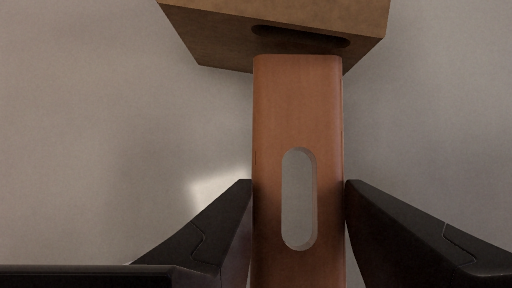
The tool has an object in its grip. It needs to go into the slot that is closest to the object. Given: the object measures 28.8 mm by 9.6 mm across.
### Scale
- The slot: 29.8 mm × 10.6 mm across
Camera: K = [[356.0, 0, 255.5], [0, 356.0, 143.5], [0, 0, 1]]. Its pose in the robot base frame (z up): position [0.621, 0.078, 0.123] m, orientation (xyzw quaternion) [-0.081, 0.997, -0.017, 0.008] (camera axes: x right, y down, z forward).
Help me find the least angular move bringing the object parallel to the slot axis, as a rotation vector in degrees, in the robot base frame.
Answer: [-6, 0, -9]
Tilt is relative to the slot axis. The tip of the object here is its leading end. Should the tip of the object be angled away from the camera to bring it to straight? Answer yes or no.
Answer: no
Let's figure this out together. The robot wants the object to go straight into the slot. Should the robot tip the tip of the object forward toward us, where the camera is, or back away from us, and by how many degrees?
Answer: Forward toward us, 6 degrees.
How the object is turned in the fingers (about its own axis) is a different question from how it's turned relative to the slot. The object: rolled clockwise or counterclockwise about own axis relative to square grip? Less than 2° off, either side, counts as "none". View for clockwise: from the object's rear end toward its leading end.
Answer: none
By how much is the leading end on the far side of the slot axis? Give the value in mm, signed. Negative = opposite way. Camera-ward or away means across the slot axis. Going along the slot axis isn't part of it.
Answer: 10.4
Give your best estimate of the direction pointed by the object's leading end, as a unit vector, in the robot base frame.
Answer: [0.15, -0.98, -0.10]
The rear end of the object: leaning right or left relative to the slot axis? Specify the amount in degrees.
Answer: 9° right
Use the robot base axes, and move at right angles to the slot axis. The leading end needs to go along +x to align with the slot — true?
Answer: Yes
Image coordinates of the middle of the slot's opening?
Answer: (300, 37)
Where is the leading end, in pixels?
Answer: (297, 60)
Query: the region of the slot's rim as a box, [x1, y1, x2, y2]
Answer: [251, 24, 350, 48]
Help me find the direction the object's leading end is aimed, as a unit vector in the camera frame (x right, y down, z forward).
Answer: [0.01, -0.99, 0.14]
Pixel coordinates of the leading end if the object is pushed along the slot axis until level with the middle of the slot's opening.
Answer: (299, 47)
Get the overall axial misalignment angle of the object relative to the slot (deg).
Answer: 10
